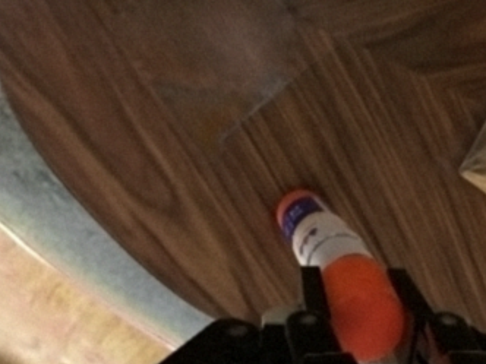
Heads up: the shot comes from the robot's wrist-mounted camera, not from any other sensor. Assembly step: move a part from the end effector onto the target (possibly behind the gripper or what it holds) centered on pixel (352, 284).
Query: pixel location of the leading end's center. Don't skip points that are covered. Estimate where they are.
(351, 290)

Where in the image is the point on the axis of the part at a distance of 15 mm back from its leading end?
(359, 311)

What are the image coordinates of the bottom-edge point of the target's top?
(350, 314)

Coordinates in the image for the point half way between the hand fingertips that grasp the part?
(350, 291)

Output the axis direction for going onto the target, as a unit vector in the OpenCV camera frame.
[-0.15, -0.36, 0.92]

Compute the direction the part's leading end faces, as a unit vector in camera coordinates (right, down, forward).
[-0.04, -0.42, 0.91]

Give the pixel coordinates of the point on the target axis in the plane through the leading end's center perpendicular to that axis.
(356, 288)

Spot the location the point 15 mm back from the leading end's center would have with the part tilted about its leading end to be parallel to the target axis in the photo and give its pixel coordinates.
(364, 309)

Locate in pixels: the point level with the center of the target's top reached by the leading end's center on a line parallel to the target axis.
(348, 286)

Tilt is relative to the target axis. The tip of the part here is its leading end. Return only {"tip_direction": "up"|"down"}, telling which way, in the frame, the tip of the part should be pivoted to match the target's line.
{"tip_direction": "down"}

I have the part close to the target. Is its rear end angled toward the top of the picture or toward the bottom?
Bottom

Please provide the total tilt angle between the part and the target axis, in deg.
7
